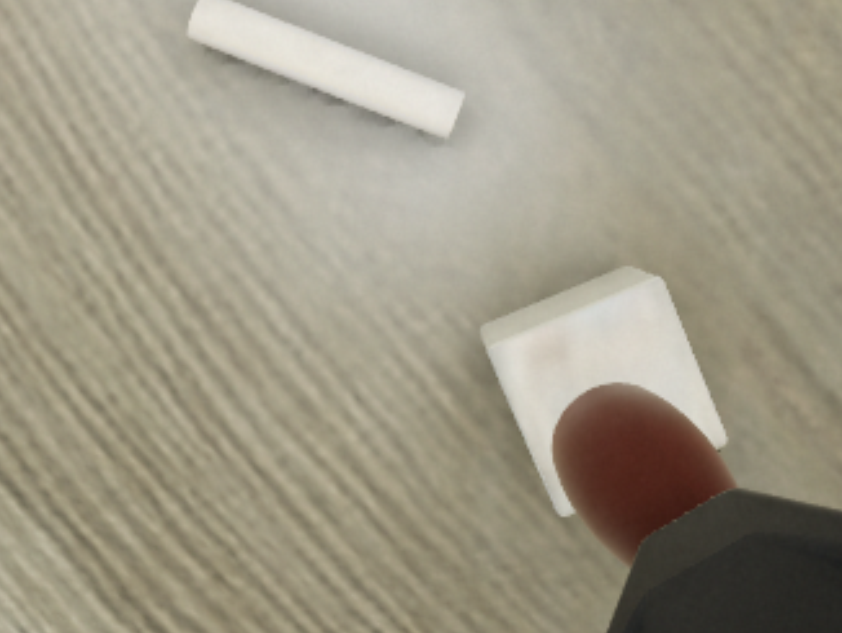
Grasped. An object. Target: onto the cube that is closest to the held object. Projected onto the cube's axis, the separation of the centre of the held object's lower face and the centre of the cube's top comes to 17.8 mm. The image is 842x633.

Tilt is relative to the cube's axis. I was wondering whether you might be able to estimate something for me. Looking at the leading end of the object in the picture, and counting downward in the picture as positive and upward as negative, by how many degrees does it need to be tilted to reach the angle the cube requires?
+5°
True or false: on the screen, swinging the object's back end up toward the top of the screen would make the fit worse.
False
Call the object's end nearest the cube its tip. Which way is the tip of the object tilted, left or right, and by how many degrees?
Left, 4 degrees
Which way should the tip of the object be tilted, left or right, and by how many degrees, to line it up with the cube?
Right, 4 degrees
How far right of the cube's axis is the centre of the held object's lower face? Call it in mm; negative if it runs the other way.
-2.8
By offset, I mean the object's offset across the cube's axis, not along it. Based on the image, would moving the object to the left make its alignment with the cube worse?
Yes
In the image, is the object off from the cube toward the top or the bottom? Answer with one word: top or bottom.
bottom
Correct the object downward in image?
No
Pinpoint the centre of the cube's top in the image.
[611, 400]
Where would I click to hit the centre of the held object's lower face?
[613, 442]
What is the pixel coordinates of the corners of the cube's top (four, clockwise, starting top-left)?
[486, 349], [663, 275], [731, 445], [560, 521]
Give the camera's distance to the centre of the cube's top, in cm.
18.0 cm
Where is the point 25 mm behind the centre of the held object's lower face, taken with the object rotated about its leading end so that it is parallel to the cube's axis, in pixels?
[648, 488]
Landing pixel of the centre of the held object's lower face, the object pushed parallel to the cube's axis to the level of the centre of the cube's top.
[593, 416]
